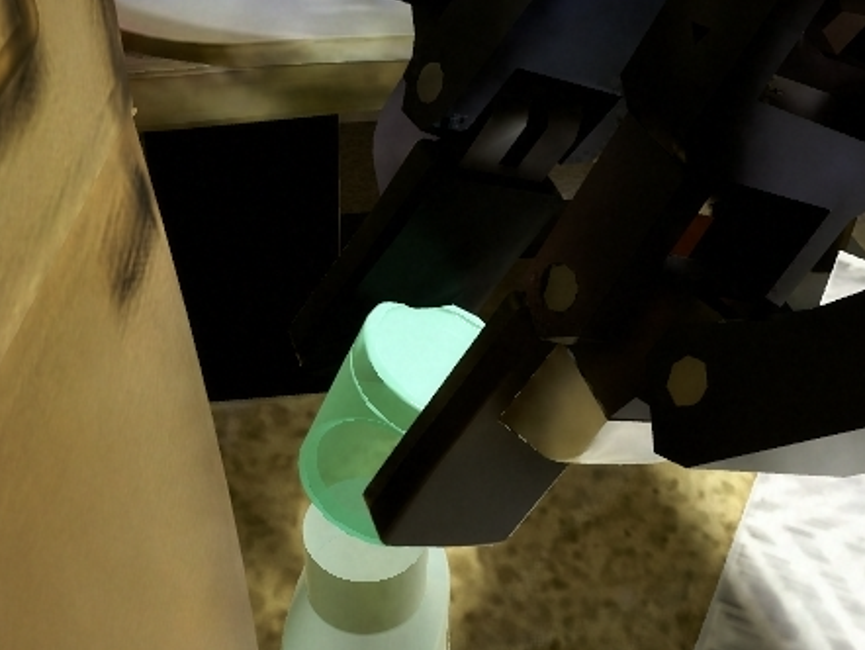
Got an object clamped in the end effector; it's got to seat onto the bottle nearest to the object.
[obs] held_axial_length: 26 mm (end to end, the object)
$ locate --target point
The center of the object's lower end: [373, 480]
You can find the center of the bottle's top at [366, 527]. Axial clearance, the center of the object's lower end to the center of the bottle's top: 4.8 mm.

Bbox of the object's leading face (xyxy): [297, 418, 447, 548]
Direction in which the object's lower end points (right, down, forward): [-0.39, 0.73, 0.56]
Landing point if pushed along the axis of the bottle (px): [373, 502]
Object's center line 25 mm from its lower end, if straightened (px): [375, 356]

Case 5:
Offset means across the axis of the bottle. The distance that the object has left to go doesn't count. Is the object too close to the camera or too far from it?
Too far

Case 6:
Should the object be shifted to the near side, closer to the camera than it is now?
Yes

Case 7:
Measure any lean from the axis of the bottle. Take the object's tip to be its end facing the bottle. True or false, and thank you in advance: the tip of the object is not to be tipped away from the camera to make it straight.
False
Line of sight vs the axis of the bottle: 36 degrees

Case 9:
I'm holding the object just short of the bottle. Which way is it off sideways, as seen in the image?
Right.

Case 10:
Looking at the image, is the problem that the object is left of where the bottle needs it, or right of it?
It's right of it.
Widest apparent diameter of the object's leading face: 162 px
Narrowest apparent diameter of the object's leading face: 116 px
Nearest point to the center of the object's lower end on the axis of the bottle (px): [366, 506]

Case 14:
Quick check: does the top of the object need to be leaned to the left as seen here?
Yes.

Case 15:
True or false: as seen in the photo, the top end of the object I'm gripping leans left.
False
